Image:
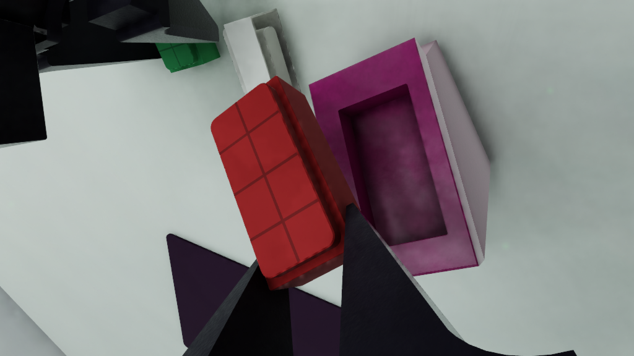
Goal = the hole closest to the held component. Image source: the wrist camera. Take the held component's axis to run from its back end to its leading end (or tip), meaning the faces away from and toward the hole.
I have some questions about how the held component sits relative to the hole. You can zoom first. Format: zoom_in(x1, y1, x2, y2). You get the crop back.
zoom_in(110, 16, 450, 356)
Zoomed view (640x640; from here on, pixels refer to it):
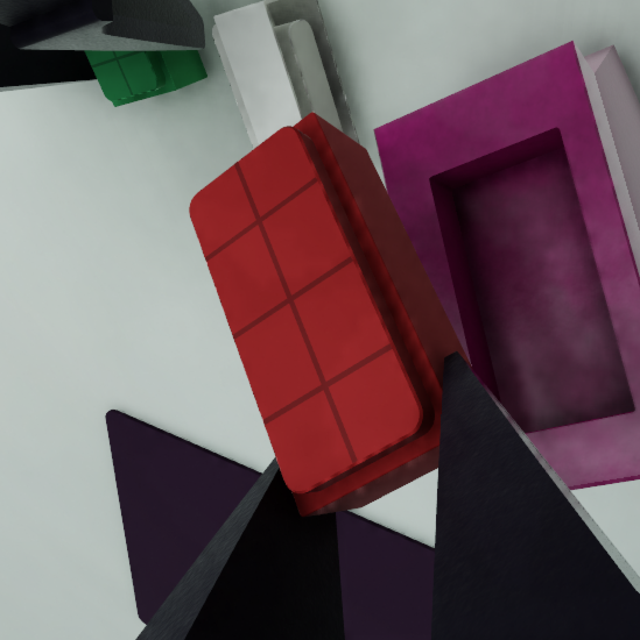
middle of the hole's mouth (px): x=523, y=284
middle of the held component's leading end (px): x=362, y=319
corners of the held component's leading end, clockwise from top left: x=250, y=230, x=365, y=146, x=504, y=433, x=359, y=509
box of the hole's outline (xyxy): [428, 126, 636, 441]
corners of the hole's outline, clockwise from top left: x=428, y=177, x=558, y=126, x=636, y=411, x=488, y=441
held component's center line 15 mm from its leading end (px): x=320, y=307
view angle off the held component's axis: 31°
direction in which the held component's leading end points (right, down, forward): [0.46, 0.16, 0.87]
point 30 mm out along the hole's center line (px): x=474, y=269
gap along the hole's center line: 38.7 mm
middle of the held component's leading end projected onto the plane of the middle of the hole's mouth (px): x=444, y=329
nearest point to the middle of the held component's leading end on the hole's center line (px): x=456, y=263
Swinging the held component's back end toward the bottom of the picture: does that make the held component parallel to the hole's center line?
yes
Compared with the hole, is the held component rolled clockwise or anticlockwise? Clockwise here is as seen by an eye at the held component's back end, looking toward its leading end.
anticlockwise
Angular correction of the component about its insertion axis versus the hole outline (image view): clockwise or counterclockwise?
clockwise
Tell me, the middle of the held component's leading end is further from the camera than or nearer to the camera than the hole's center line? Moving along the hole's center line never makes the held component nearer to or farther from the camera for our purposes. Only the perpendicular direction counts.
further
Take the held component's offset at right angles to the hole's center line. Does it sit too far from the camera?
Yes.
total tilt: 5°
